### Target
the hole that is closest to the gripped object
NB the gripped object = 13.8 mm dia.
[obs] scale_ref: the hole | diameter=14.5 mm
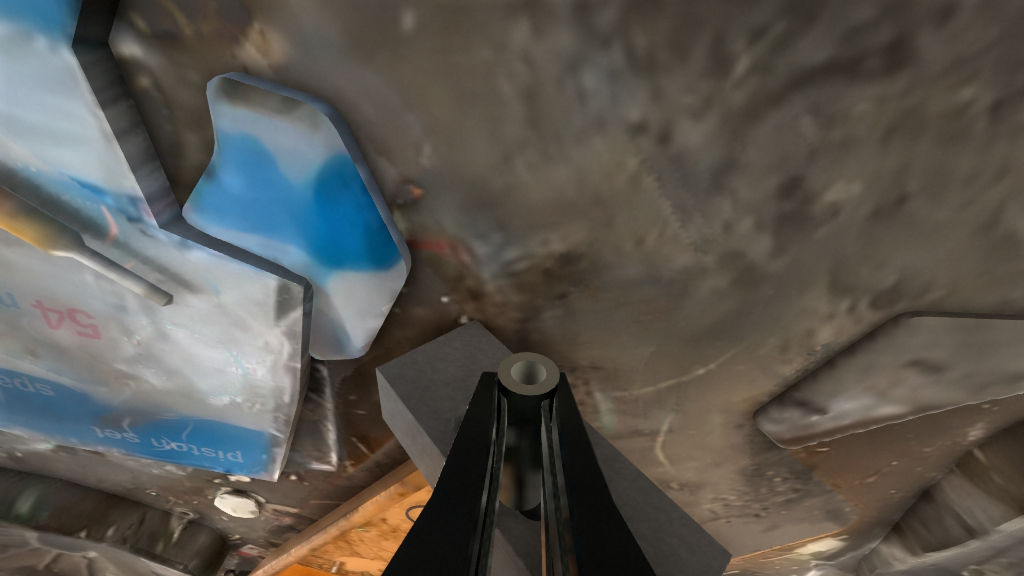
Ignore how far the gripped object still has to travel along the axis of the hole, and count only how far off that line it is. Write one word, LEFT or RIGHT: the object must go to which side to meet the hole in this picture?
RIGHT
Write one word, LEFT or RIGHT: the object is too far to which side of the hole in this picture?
LEFT
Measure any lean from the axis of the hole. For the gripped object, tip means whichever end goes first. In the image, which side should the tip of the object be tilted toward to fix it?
Left
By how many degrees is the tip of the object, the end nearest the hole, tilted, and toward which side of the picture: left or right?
7° to the right
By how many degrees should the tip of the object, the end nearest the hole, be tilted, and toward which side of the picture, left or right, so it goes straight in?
7° to the left
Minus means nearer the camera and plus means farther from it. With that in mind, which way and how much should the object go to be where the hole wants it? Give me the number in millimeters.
+6.1 mm
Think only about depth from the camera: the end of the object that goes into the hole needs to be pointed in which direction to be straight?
Away from the camera
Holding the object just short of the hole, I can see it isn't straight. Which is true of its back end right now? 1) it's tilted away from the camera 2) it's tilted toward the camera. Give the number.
1
